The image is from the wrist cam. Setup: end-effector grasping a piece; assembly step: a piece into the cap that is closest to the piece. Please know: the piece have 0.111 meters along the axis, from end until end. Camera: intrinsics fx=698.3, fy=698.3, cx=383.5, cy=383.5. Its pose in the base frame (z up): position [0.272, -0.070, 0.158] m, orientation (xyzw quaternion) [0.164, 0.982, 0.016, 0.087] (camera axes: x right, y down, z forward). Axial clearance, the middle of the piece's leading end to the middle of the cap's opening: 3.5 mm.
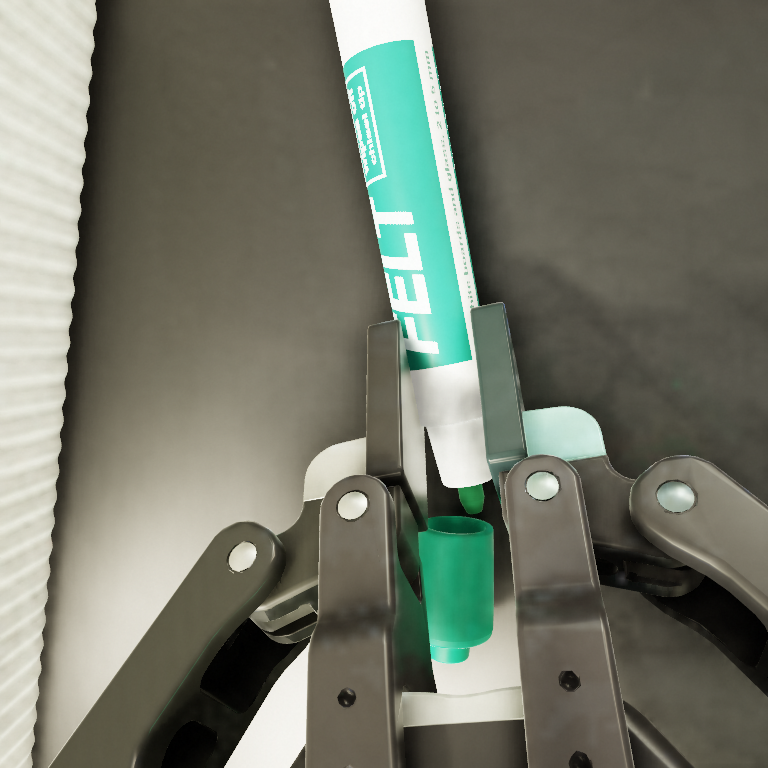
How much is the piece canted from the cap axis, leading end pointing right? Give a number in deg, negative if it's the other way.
14

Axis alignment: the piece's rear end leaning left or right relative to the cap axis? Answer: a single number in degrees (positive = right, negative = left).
-14

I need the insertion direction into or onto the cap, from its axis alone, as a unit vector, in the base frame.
[0.37, 0.93, 0.00]
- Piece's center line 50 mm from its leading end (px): [430, 279]
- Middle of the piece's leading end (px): [474, 512]

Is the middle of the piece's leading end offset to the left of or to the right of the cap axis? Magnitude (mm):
Right, 4 mm
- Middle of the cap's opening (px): [456, 525]

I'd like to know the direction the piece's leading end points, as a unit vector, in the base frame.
[0.14, 0.99, -0.06]
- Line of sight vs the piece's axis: 73°
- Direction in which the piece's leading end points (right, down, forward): [0.20, 0.98, 0.09]

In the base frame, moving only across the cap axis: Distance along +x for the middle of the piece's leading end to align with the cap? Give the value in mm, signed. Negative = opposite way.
4
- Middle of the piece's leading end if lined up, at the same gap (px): [457, 509]

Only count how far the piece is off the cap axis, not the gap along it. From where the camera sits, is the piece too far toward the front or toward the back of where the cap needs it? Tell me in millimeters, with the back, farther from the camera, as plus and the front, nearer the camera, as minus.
-2 mm

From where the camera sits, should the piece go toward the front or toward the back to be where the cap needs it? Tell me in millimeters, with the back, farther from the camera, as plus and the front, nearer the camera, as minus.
+2 mm

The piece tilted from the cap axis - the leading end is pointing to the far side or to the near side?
Far side

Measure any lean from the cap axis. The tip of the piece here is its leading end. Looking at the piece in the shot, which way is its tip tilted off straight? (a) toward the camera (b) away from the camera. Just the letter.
b
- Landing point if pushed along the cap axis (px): [474, 528]
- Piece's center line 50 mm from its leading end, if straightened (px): [487, 275]
